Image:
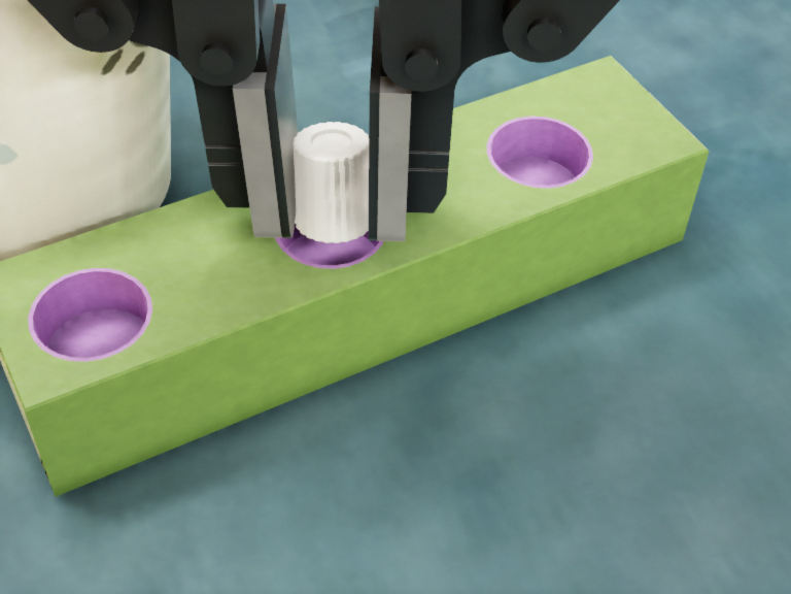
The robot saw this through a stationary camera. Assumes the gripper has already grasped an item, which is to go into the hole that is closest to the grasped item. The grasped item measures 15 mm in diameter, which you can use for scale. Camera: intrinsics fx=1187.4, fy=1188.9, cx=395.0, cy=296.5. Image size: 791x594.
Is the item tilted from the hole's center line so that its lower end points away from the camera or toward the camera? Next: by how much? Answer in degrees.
Toward, 11 degrees

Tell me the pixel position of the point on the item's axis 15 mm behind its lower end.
(332, 153)

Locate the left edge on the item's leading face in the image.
(294, 222)

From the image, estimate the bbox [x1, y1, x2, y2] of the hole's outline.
[277, 189, 383, 265]

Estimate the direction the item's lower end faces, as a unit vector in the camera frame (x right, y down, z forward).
[0.00, 0.79, 0.61]

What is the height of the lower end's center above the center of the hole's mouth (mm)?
1.8 mm

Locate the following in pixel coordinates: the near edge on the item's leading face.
(334, 244)

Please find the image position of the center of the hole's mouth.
(330, 226)

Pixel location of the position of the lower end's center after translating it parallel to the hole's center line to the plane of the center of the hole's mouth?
(334, 228)

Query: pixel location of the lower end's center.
(334, 221)

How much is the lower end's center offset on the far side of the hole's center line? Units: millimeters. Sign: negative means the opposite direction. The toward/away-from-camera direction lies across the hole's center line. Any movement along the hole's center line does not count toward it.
-0.4

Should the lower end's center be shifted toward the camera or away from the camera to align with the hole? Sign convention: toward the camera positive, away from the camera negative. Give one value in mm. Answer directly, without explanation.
-0.4

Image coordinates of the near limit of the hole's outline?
(331, 265)
